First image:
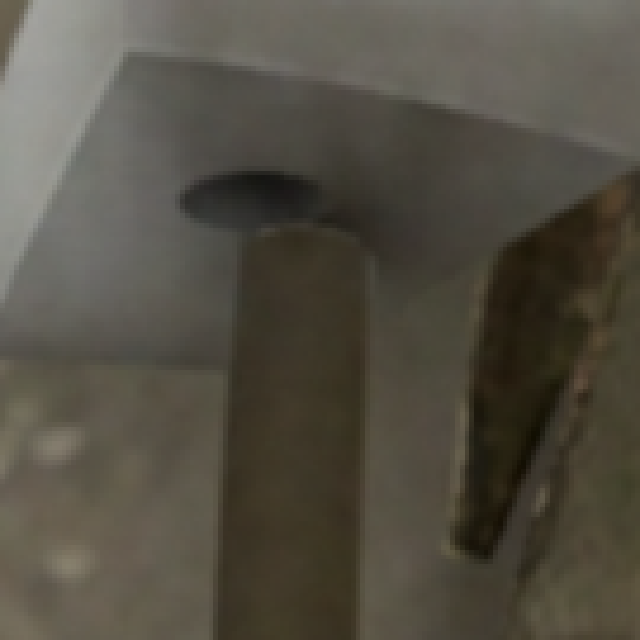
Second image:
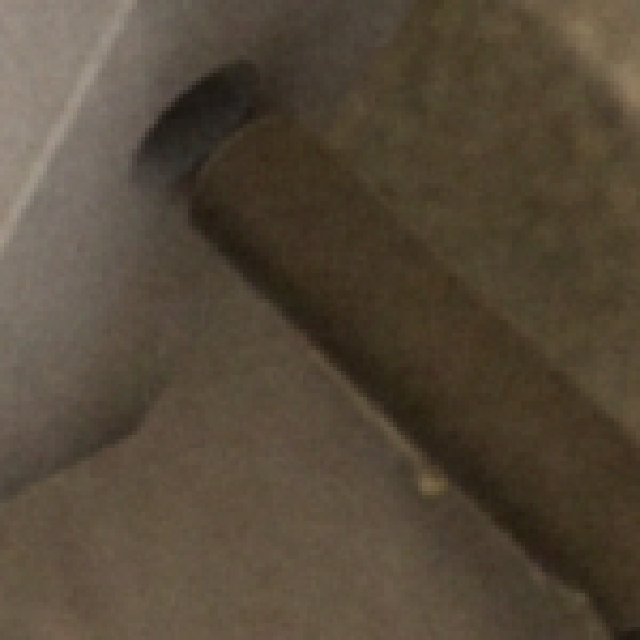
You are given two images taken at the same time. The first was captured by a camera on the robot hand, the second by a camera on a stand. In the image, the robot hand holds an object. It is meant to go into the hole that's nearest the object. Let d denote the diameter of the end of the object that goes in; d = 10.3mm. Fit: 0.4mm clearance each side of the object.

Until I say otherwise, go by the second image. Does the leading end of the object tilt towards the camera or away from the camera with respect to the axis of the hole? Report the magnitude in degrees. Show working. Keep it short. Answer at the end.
If it were straight, the object would be seen about 71° from end-on
It's seen about 64° from end-on
Its back end leans 71 - 64 = 7° towards the camera, so its leading end points away from the camera
Final answer: 7 deg away

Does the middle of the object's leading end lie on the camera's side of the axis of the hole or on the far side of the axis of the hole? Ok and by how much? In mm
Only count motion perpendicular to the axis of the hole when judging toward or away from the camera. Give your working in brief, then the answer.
The second image: leading end at x=239, y=169, hole at x=194, y=125
The first image: leading end at x=304, y=252, hole at x=256, y=202
Let g be the gap along the axis, d the offset away from the second image's camera, and s the offset to the right in the second image
s ≈ 0.1 mm
In the second image it looks 4.1 mm out along the axis: 0.94 g + 0.35 d = 4.1
In the first image it looks 3.7 mm across the axis (right is positive): 0.55 d + 0.84 s = 3.7
Solving: g = 1.9 mm, d = 6.6 mm
Final answer: 6.6 mm to the far side
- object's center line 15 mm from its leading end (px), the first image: x=294, y=425
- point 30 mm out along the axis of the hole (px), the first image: x=251, y=594
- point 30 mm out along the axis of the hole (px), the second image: x=518, y=462
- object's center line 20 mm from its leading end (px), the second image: x=444, y=367
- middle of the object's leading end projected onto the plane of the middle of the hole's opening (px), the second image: x=220, y=149
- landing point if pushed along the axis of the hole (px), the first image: x=304, y=230
